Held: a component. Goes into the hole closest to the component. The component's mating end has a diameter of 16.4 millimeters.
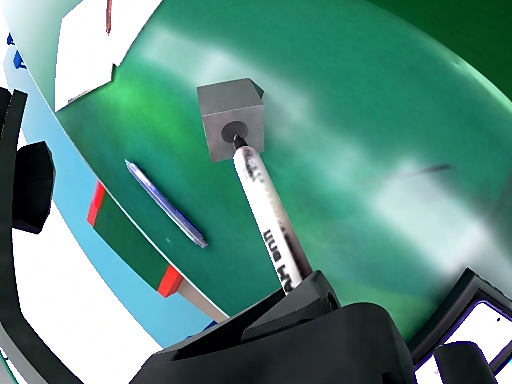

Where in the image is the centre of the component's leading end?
(236, 135)
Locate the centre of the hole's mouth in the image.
(234, 132)
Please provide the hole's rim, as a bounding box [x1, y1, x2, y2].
[220, 120, 248, 143]
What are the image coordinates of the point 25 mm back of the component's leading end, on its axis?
(248, 162)
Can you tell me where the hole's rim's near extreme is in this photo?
(231, 121)
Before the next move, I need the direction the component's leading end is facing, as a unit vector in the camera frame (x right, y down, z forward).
[-0.33, -0.79, 0.51]
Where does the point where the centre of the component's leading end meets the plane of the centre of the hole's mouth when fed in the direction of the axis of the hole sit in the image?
(234, 129)
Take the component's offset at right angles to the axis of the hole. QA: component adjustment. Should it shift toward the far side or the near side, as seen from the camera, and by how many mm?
Far side, 3 mm
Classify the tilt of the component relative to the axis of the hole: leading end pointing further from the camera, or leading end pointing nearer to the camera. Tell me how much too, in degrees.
6° nearer
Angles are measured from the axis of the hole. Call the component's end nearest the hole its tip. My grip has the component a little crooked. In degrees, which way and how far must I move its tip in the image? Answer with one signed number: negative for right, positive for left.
-3°
